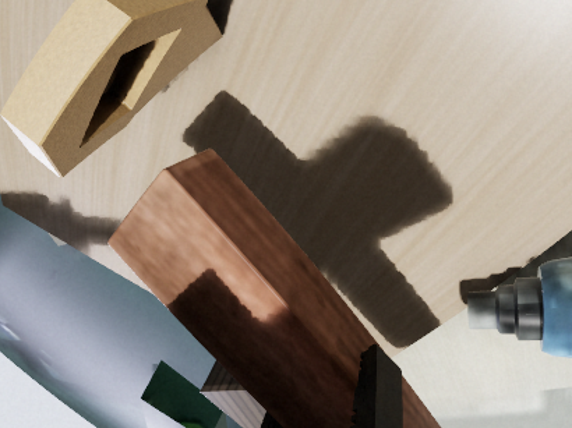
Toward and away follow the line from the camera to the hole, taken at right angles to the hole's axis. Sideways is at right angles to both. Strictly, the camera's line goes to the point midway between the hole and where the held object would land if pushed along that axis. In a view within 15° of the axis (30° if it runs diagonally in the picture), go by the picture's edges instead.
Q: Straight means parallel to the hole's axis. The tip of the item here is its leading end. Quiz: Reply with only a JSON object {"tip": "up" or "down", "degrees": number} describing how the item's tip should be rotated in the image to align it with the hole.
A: {"tip": "down", "degrees": 6.7}

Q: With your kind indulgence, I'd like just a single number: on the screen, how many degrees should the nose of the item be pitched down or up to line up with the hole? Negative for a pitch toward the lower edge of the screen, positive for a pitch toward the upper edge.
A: -6.7°

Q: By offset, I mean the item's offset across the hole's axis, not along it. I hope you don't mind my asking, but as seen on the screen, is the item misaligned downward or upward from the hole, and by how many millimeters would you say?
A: Downward, 20.8 mm

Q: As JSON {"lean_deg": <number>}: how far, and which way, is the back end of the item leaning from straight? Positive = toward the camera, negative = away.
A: {"lean_deg": 8.0}

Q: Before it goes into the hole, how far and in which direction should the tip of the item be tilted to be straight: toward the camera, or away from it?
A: 8.0° toward the camera

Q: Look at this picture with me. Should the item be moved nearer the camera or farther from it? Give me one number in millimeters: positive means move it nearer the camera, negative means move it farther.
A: +12.3 mm

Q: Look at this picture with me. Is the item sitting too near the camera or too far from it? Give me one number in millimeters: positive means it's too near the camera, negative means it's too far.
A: -12.3 mm

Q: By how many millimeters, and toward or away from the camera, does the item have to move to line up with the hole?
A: 12.3 mm toward the camera.
